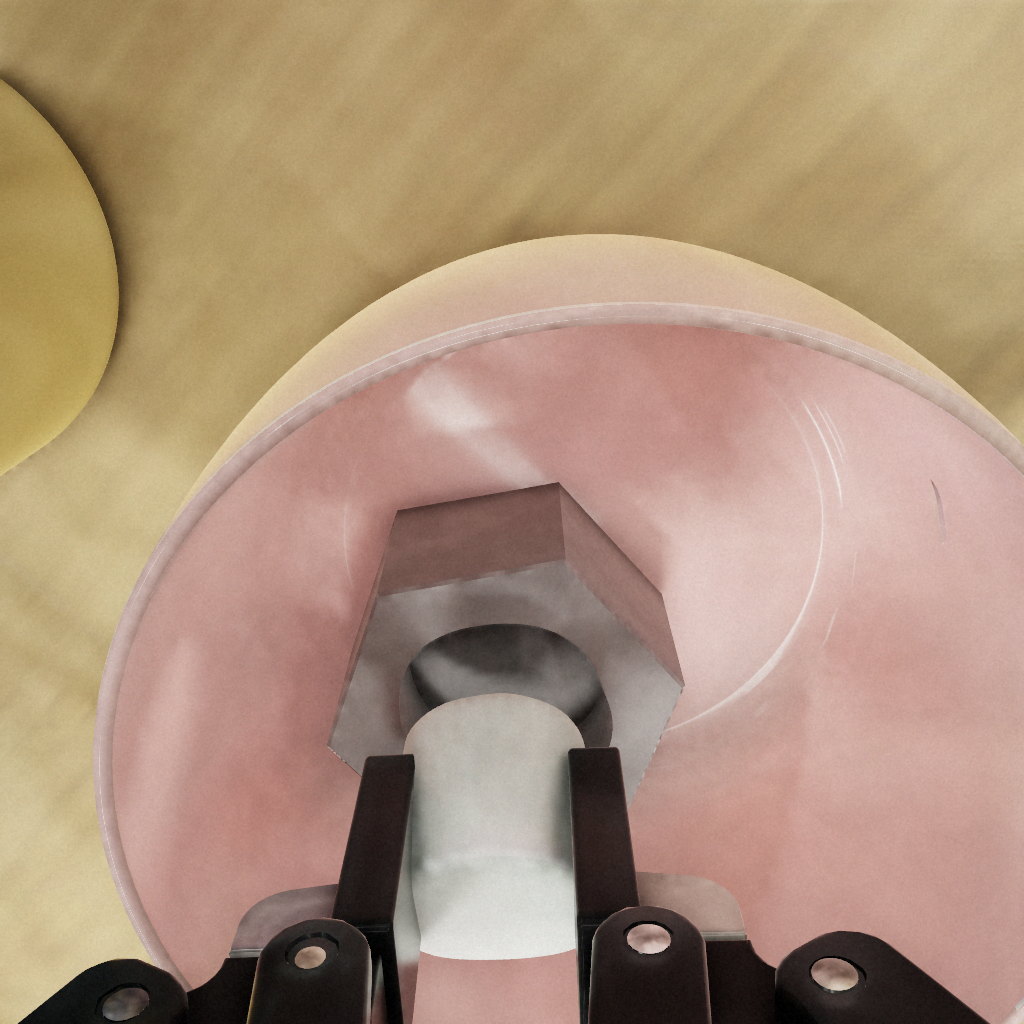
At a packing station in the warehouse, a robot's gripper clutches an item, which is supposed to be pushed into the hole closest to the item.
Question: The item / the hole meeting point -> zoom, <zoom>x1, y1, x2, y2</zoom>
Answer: <zoom>290, 530, 770, 1010</zoom>
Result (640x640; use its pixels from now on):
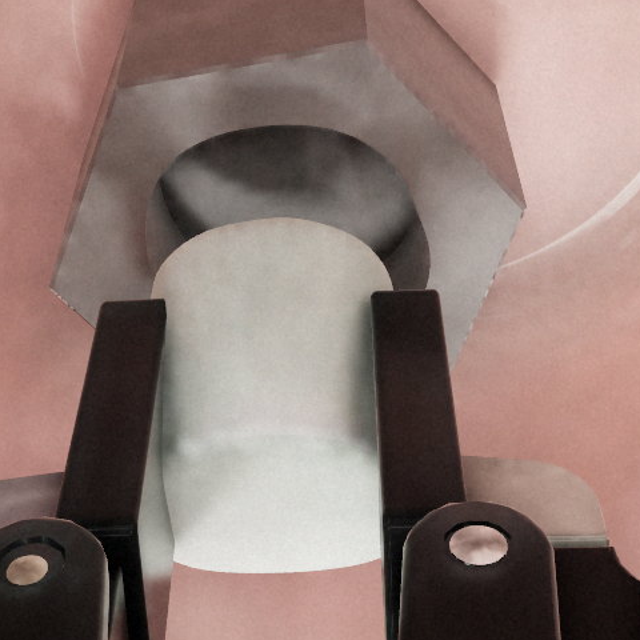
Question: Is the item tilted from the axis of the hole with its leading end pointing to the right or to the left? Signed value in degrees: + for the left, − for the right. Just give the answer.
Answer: 1
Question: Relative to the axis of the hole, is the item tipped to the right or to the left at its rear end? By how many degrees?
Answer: 1° right
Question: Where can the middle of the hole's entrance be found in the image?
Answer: [284, 250]
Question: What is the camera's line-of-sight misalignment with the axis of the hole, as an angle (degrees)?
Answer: 33
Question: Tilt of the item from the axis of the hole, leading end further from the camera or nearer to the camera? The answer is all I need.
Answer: Nearer
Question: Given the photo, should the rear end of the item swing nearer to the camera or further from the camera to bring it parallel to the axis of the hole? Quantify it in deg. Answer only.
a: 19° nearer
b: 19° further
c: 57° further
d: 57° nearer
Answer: a
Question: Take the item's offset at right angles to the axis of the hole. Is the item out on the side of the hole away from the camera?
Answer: No
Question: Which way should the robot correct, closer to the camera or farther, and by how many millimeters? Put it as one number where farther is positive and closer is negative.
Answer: +2.4 mm
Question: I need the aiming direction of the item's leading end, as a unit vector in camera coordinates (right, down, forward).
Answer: [-0.01, -0.66, 0.75]
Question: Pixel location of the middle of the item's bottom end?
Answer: [276, 287]
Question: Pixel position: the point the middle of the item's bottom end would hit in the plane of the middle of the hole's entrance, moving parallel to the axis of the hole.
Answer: [277, 233]
